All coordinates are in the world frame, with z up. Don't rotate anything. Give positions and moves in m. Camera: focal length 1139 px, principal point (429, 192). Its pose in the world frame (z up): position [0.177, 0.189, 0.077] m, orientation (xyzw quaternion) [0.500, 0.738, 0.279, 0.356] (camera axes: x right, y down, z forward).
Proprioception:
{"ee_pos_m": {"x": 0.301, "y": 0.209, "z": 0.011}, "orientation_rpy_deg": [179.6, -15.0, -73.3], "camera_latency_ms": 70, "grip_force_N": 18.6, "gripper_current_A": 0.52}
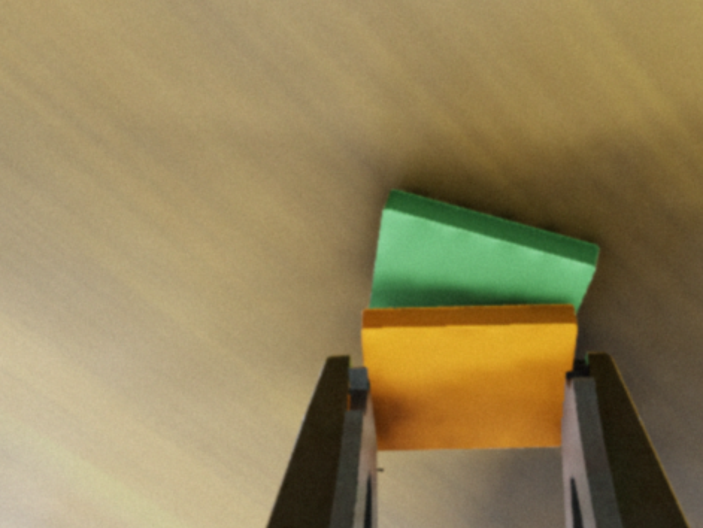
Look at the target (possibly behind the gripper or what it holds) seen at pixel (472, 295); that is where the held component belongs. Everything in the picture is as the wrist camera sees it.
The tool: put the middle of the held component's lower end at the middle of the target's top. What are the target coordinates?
{"x": 0.293, "y": 0.206, "z": 0.005}

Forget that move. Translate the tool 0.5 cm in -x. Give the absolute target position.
{"x": 0.296, "y": 0.209, "z": 0.011}

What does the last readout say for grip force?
18.6 N
